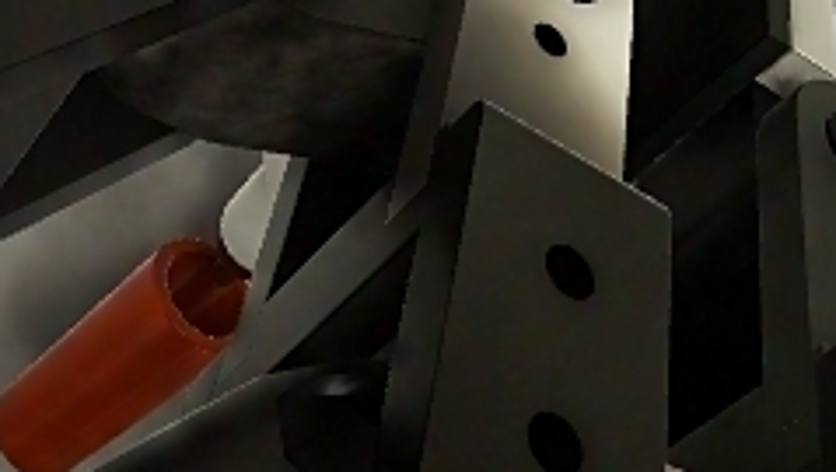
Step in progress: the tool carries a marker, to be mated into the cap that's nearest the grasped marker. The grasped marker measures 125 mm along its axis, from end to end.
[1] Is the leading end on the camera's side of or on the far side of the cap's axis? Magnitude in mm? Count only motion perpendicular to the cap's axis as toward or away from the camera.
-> 2 mm to the camera's side
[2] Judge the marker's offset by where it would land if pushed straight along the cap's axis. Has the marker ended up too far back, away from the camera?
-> No
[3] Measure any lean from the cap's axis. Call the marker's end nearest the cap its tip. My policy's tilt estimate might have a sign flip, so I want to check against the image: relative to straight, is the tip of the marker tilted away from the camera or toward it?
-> The tip is tilted away from the camera.
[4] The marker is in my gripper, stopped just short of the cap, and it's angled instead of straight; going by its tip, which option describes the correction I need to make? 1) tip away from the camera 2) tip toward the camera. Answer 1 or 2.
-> 2
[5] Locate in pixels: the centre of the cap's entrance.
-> [207, 292]
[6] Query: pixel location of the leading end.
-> [213, 284]
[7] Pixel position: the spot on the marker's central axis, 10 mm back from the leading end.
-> [251, 244]
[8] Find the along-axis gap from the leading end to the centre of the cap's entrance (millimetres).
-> 3
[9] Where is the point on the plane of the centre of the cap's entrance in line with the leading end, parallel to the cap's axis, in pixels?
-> [199, 295]
